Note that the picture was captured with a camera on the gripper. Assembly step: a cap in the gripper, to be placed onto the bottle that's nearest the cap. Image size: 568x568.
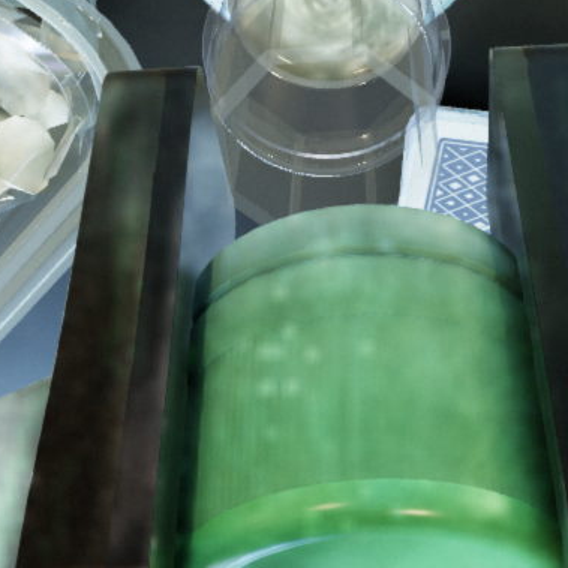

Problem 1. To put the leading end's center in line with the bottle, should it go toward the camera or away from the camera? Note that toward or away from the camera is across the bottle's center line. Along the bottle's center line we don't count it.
toward

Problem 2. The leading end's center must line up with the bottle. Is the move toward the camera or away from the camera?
toward

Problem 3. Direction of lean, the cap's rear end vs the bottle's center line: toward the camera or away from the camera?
away

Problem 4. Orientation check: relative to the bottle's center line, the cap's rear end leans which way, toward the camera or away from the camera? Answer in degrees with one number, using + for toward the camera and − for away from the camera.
-17

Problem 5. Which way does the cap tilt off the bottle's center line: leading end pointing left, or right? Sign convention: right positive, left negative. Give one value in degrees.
-1

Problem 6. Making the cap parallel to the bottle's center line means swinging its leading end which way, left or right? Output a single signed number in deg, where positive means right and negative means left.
+1
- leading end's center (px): (361, 311)
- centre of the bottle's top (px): (324, 148)
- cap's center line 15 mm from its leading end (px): (370, 515)
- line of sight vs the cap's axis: 57°
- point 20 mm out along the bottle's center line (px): (320, 302)
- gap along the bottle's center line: 15 mm
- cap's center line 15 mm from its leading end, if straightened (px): (366, 472)
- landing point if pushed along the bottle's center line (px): (358, 198)
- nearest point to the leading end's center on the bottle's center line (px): (322, 254)
